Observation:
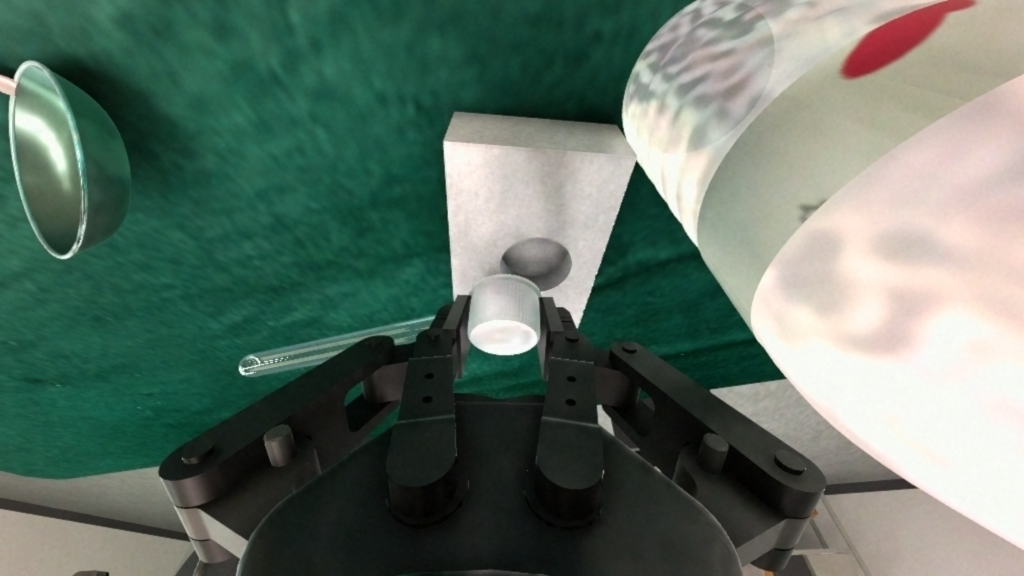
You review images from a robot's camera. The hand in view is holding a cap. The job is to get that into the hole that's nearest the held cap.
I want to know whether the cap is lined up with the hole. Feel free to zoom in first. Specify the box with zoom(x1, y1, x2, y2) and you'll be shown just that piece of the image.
zoom(360, 160, 600, 400)
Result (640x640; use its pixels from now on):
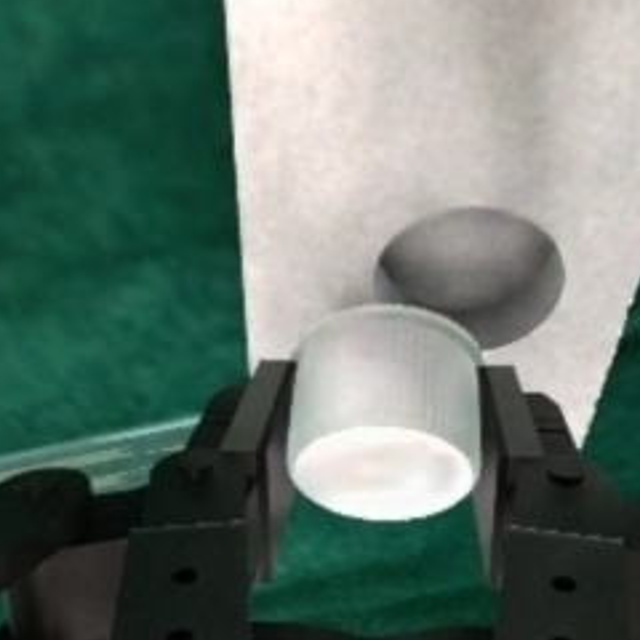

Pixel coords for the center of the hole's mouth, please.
(468, 285)

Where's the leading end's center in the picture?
(387, 369)

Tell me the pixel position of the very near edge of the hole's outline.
(469, 206)

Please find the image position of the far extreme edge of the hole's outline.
(467, 352)

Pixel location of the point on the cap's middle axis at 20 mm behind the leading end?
(383, 466)

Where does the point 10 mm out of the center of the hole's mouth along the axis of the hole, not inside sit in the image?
(471, 321)

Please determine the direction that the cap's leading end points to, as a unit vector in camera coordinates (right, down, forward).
[0.02, -0.77, 0.64]

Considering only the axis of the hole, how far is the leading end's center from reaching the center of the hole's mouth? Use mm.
16 mm

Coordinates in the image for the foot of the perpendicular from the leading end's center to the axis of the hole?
(473, 346)

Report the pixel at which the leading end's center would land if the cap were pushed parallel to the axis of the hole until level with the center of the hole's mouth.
(388, 307)

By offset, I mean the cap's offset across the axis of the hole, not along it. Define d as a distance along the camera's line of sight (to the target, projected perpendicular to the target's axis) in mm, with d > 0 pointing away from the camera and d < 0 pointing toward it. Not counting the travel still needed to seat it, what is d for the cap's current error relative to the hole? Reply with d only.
5

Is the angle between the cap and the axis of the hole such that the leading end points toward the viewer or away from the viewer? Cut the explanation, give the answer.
toward

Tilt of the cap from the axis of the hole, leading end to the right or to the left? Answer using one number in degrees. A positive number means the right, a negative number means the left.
1.6

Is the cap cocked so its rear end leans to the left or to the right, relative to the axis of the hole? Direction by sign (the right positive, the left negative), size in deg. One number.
-1.6
